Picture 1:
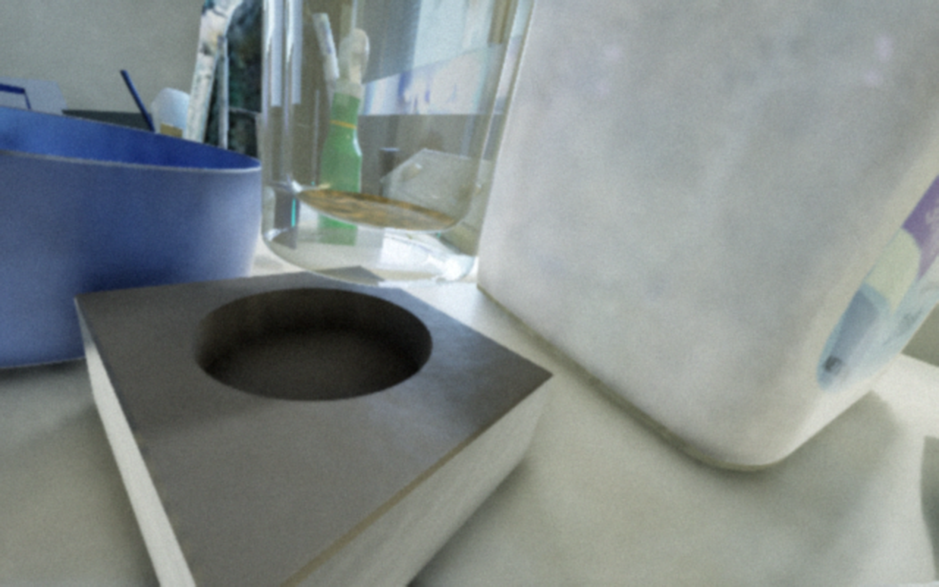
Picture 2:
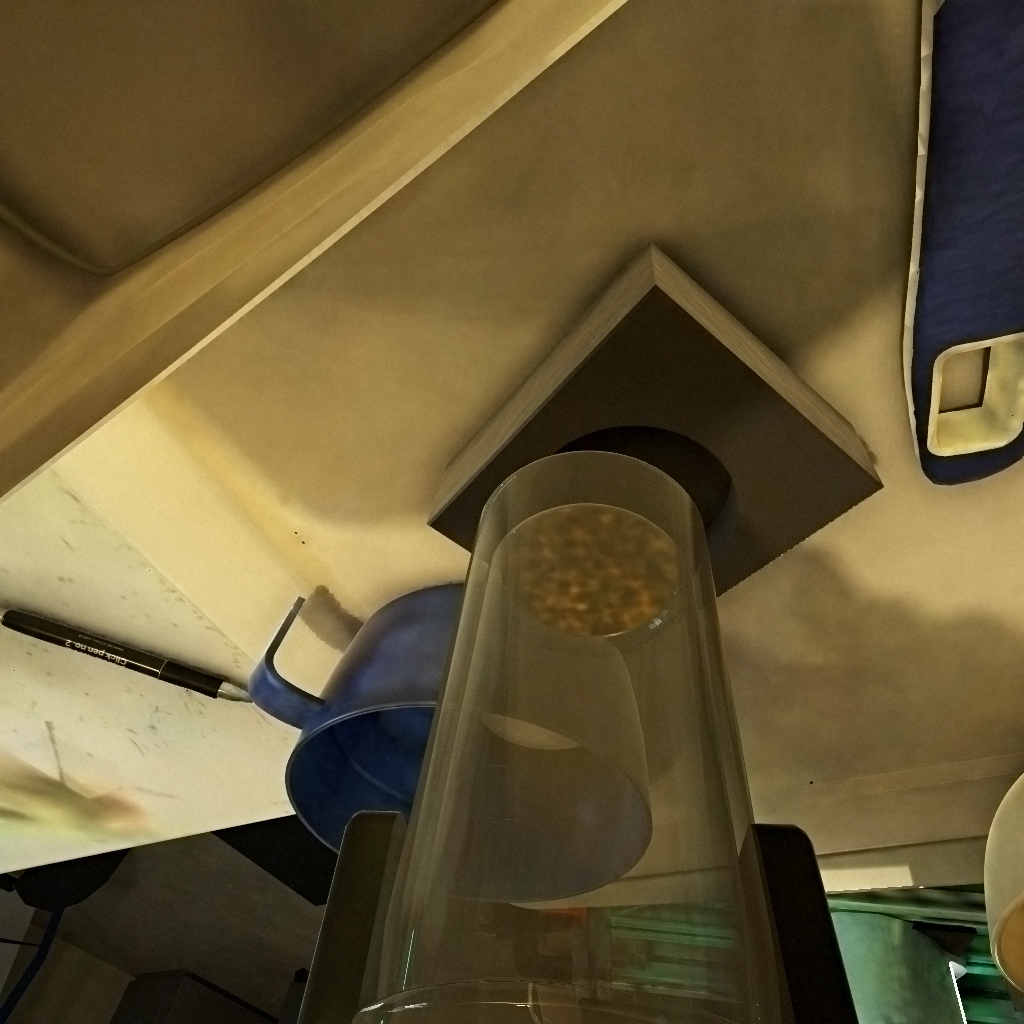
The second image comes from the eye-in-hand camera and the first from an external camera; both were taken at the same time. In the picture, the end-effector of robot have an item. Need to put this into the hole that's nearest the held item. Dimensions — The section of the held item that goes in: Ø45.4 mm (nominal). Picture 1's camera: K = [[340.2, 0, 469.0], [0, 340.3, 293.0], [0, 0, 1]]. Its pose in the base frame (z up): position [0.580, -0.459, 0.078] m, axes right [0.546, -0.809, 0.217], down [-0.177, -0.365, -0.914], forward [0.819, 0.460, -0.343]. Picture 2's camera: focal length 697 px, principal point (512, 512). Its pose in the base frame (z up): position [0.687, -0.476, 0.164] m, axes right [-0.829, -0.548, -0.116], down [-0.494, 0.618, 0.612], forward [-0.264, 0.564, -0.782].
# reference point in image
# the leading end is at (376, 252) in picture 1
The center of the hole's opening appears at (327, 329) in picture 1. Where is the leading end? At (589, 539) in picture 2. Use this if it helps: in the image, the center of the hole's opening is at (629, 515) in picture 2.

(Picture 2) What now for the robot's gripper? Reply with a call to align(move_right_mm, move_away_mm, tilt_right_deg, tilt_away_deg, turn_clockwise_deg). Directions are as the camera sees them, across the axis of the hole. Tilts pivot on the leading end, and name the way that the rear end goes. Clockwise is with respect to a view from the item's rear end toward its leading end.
align(8.6, 7.1, 0, 0, 0)
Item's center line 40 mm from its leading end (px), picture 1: (401, 52)
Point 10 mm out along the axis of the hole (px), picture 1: (330, 288)
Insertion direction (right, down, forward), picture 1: [-0.22, 0.91, 0.34]
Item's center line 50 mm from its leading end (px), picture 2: (581, 758)
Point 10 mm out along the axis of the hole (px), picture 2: (630, 544)
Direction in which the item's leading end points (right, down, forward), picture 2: [0.11, -0.61, 0.78]
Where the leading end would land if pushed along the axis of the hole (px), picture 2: (591, 490)
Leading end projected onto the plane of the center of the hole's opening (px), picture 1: (367, 318)
